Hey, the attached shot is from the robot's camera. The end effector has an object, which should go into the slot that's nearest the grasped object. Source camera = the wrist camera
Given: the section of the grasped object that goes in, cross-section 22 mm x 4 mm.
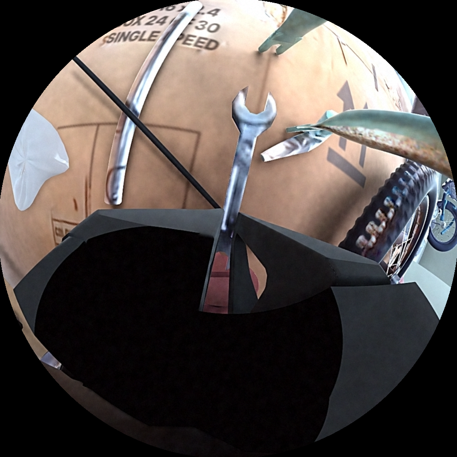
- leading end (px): (217, 268)
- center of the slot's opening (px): (217, 274)
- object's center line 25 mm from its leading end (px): (225, 236)
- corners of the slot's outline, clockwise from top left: (198, 271), (232, 271), (235, 277), (199, 277)
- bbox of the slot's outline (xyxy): [198, 271, 235, 277]
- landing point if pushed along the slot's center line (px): (217, 271)
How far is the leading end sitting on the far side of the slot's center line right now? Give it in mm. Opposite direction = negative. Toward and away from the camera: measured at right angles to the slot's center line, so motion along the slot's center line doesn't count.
+3.4
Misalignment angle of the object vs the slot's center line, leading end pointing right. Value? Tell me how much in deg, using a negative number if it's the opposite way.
-1
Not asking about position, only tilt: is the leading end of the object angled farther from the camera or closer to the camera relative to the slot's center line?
farther
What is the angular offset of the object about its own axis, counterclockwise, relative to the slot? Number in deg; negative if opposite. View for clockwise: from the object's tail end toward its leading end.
-13
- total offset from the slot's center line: 3.4 mm
